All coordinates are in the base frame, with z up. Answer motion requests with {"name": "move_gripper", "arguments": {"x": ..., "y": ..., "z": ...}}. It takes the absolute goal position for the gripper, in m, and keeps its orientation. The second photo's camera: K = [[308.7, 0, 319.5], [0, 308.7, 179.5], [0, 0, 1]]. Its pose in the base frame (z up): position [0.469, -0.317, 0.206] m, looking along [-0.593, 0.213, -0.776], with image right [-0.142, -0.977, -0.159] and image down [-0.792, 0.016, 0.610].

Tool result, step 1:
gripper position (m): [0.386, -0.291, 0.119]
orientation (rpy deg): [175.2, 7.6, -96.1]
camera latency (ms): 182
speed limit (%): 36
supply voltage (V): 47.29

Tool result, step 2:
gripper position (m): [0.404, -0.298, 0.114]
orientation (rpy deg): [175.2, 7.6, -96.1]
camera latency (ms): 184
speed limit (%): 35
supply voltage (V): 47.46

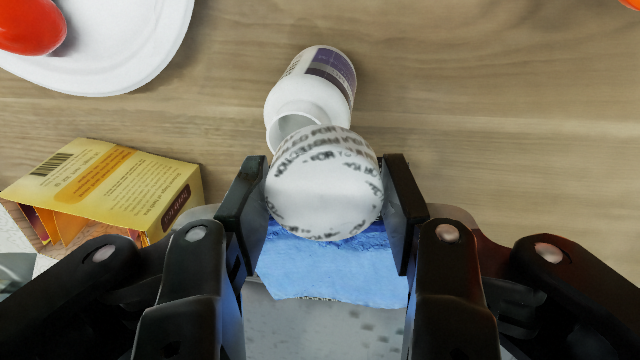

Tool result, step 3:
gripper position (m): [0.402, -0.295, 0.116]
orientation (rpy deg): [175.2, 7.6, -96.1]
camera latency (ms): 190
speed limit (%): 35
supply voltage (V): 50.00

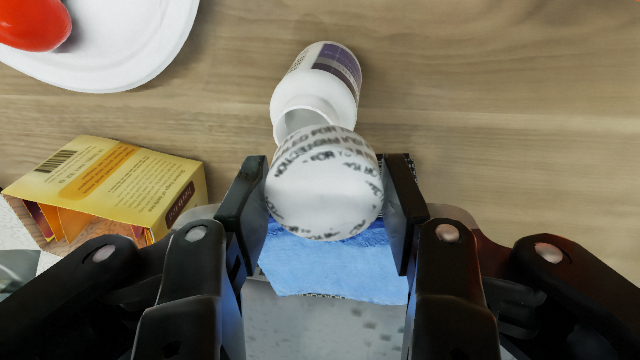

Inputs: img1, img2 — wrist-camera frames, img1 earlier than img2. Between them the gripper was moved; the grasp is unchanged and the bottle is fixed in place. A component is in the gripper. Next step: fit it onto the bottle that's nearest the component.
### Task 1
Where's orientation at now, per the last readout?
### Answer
[175.2, 7.6, -96.1]
